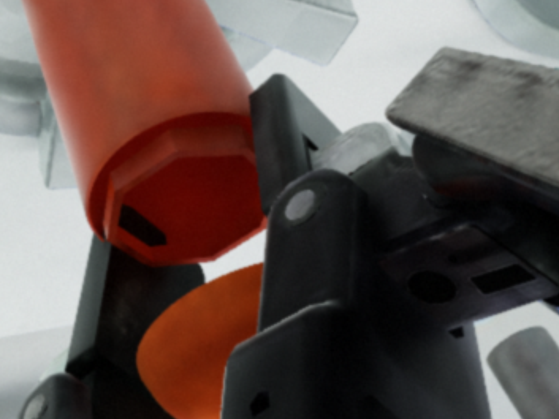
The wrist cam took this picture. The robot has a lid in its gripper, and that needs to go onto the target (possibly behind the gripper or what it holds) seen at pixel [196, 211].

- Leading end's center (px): (254, 329)
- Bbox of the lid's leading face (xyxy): [135, 255, 367, 391]
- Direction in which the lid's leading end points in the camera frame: [-0.28, -0.74, 0.61]
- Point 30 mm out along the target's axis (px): (248, 373)
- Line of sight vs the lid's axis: 62°
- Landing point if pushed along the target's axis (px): (215, 215)
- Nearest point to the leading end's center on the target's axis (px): (233, 326)

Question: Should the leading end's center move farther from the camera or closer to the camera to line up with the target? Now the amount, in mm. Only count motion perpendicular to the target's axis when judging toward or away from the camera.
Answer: Closer, 3 mm

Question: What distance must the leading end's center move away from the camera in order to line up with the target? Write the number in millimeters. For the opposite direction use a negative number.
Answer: -3
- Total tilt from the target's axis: 1°
